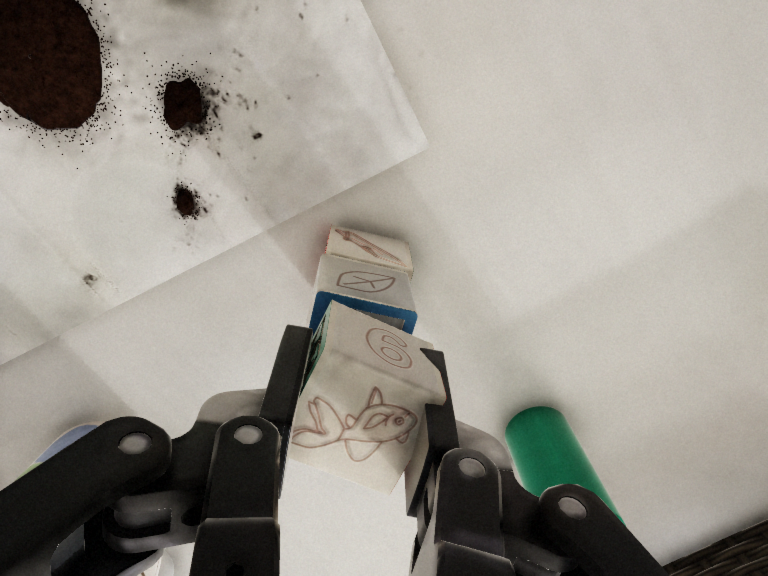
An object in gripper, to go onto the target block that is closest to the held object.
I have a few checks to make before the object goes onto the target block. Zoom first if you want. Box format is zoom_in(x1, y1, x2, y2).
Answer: zoom_in(220, 230, 490, 500)
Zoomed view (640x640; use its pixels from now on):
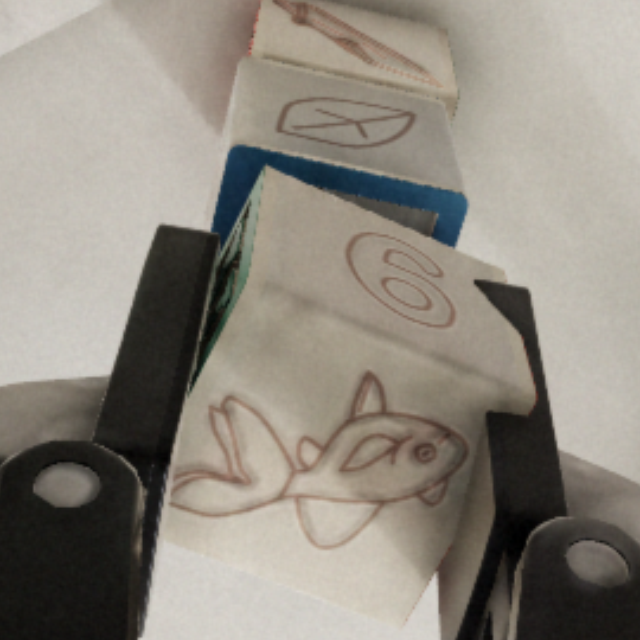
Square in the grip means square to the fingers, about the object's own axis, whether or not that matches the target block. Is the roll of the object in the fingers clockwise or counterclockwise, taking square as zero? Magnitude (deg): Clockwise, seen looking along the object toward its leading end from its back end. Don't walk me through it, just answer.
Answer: clockwise, 15°
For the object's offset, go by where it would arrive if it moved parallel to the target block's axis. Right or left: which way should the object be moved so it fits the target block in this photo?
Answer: left
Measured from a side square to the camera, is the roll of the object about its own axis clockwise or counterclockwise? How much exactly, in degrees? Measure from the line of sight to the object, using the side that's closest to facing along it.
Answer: clockwise, 25°
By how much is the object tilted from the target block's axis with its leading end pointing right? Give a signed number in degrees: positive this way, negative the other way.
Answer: 0
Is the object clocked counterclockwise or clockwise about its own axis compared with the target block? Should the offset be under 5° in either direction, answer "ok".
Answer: clockwise
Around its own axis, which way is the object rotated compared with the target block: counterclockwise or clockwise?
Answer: clockwise
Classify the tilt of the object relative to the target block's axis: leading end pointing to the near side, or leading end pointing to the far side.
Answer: far side
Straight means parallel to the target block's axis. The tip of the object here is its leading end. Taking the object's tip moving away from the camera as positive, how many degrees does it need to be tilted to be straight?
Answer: -5°
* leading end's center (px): (330, 321)
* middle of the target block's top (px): (324, 274)
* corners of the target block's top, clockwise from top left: (229, 143), (474, 197), (410, 393), (180, 348)
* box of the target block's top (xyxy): [180, 143, 474, 393]
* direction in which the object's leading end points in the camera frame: [-0.04, -0.33, 0.94]
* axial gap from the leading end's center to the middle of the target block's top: 10 mm
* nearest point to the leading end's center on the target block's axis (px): (324, 319)
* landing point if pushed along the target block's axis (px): (330, 276)
